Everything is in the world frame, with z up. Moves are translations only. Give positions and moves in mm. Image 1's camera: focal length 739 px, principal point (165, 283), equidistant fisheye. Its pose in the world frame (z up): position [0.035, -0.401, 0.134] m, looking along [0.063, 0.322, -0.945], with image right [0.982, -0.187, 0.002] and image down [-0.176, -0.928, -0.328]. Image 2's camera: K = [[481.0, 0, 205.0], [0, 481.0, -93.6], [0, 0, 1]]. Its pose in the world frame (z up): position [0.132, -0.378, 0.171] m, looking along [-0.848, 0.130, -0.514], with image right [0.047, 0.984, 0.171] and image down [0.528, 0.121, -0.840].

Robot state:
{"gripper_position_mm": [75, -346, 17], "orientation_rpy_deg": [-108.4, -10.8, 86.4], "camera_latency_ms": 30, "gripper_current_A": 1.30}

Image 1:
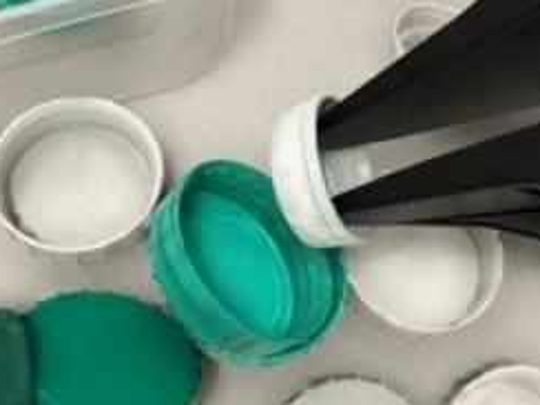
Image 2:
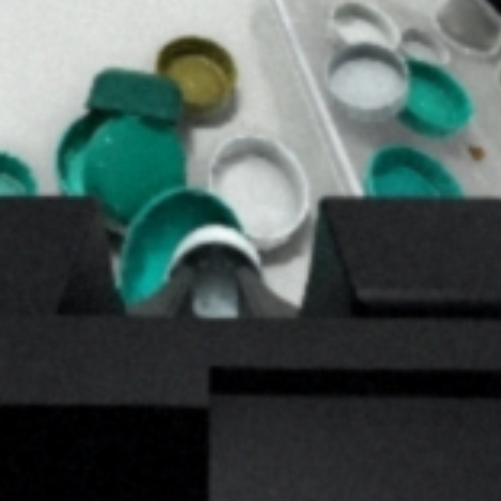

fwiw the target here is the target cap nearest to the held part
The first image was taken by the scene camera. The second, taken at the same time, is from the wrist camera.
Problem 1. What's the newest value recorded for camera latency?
30 ms
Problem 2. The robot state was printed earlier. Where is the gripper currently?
[75, -346, 17]
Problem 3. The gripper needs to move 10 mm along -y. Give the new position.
[75, -356, 17]
